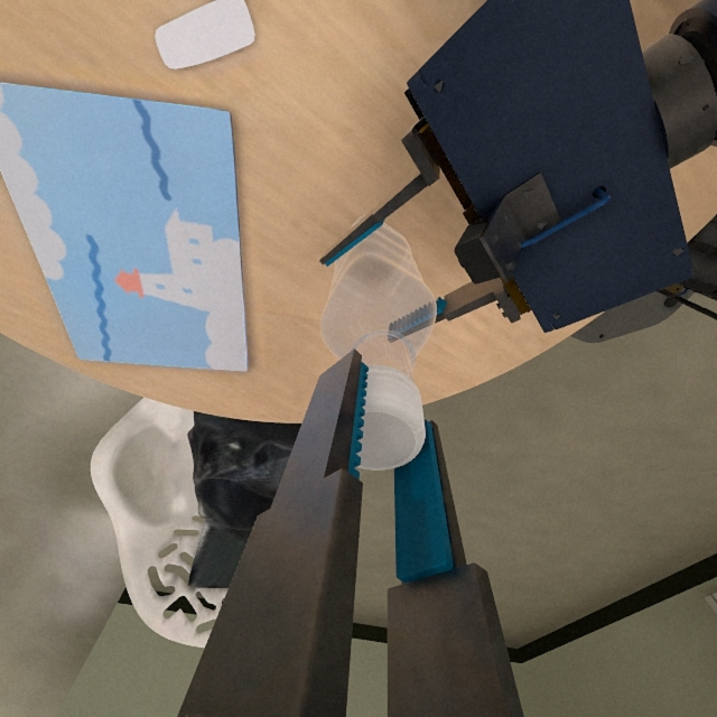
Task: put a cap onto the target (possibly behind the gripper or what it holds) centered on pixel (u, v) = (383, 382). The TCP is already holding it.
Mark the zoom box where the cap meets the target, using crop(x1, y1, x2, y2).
crop(260, 290, 450, 480)
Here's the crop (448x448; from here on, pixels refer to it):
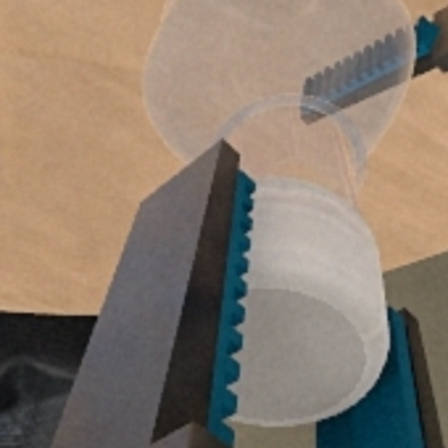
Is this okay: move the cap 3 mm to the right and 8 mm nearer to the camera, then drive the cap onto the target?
No. That move goes the wrong way. Tilt the cap's tail end 4 degrees to the right, pivoting on its leading end. Shift the cap 3 mm to the right and 8 mm further from the camera. Then slide it straight on.
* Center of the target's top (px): [290, 218]
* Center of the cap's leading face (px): [272, 252]
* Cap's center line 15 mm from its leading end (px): [269, 322]
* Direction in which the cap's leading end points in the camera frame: [0.07, -0.56, 0.83]
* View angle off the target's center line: 38 degrees
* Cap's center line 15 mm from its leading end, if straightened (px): [277, 321]
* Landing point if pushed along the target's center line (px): [268, 186]
